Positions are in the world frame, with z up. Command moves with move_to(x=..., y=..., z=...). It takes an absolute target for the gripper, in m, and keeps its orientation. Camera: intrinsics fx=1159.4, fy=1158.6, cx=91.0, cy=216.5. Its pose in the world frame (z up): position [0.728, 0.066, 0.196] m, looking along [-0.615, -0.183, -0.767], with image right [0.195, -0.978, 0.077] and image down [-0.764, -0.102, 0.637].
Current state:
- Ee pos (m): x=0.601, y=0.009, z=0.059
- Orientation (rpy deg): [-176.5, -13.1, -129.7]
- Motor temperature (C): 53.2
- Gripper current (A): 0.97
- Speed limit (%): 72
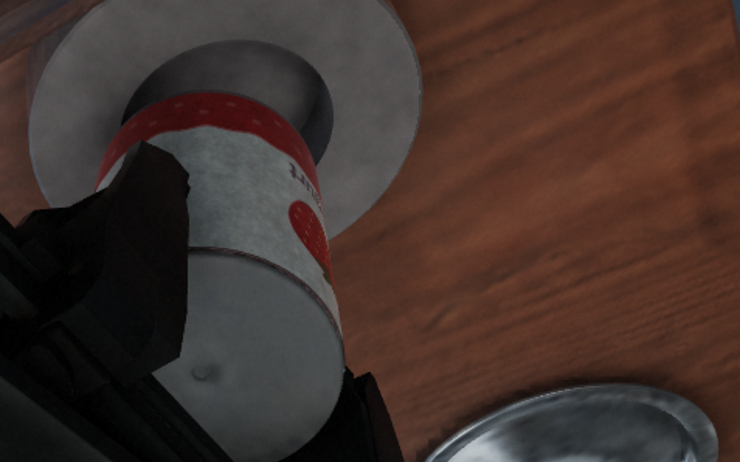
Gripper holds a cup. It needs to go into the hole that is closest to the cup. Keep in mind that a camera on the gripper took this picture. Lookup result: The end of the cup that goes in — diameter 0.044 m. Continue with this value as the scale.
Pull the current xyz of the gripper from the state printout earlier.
x=0.601, y=0.009, z=0.059

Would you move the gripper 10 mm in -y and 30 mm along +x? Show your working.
Now at x=0.601, y=0.009, z=0.059
Move by x=0.030, y=-0.010, z=0.000
x: 0.601 + 0.030 = 0.631
y: 0.009 - 0.010 = -0.001
z: 0.059 + 0.000 = 0.059
So: move_to(x=0.631, y=-0.001, z=0.059)

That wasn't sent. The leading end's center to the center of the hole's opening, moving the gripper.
move_to(x=0.604, y=0.003, z=0.044)
